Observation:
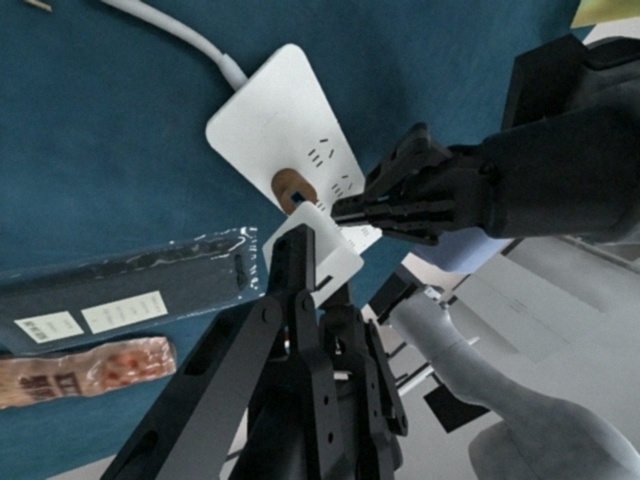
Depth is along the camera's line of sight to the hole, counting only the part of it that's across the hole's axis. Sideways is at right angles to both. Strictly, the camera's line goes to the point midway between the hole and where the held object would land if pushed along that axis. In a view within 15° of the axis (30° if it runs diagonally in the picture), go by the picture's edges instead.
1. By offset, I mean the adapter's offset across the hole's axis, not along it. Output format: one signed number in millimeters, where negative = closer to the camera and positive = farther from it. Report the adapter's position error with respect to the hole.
2

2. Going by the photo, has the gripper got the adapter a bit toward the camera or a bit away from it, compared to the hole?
A bit away from the camera, 2 mm.

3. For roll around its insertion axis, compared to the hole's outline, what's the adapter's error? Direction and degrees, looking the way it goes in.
Counterclockwise 8°

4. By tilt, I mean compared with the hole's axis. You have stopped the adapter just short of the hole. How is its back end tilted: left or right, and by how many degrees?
Left, 2°

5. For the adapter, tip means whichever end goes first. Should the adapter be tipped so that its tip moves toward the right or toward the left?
Its tip should move toward the left.

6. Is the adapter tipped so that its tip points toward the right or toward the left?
Its tip points toward the right.
